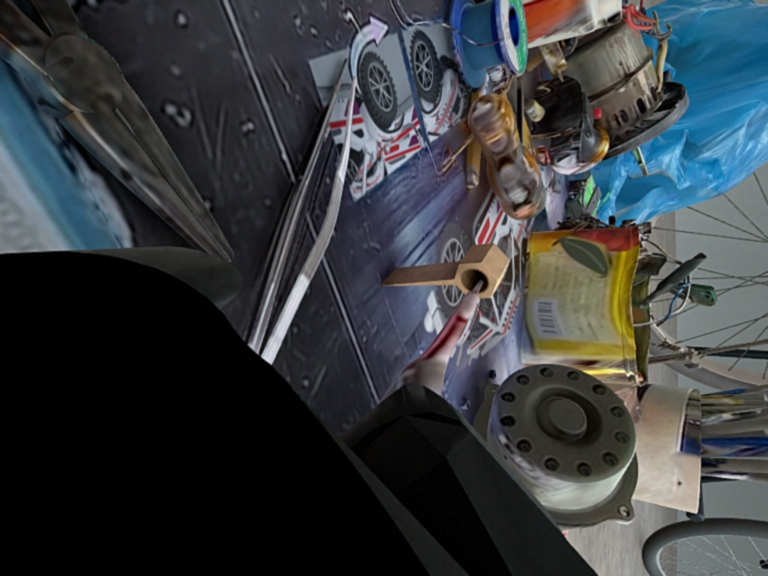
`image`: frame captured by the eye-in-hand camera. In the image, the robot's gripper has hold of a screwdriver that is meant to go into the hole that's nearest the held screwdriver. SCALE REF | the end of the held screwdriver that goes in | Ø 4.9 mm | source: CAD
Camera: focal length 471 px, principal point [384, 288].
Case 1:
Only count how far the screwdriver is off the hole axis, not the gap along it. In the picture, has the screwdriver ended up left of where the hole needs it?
No
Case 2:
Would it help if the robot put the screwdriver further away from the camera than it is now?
Yes
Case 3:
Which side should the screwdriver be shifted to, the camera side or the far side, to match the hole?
The far side, 2 mm.
